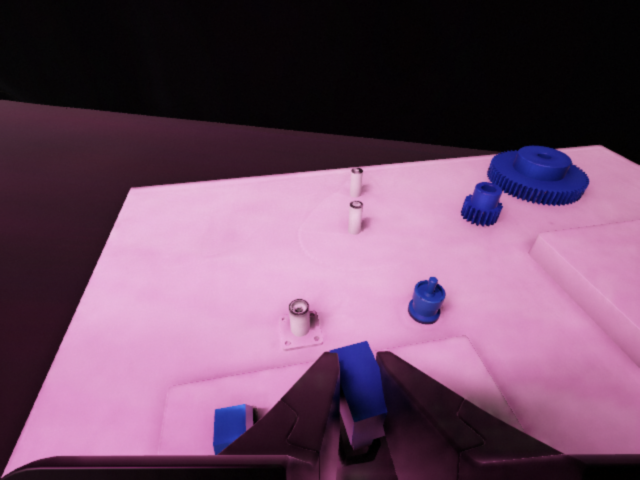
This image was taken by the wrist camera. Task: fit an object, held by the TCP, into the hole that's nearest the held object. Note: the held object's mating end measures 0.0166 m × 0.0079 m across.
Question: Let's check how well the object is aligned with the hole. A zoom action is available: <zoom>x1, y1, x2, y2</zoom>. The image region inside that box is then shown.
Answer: <zoom>290, 340, 430, 480</zoom>
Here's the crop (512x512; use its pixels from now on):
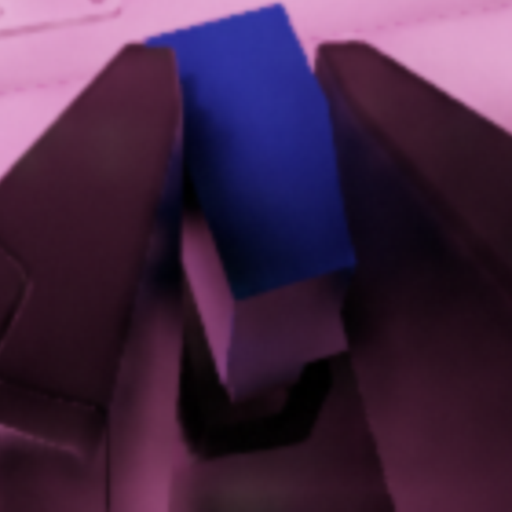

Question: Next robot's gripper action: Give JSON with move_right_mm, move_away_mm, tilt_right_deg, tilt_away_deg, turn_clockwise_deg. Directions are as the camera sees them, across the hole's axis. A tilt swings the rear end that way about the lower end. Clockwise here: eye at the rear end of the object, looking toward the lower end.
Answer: {"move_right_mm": -0.5, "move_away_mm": -0.5, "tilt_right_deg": 1, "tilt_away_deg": 0, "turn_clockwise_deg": 5}

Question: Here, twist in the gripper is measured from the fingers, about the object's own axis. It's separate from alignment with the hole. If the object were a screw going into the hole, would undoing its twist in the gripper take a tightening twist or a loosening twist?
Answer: It would take a tightening twist of 16 degrees.

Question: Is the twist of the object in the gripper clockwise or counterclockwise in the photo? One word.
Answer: counterclockwise
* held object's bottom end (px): (241, 291)
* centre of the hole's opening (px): (233, 305)
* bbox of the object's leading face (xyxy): [171, 196, 310, 401]
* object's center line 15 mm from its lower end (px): (251, 210)
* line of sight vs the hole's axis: 22 deg
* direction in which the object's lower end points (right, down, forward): [0.02, 0.77, 0.64]
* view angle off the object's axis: 23 deg
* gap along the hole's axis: 0.0022 m
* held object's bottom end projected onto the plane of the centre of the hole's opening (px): (240, 301)
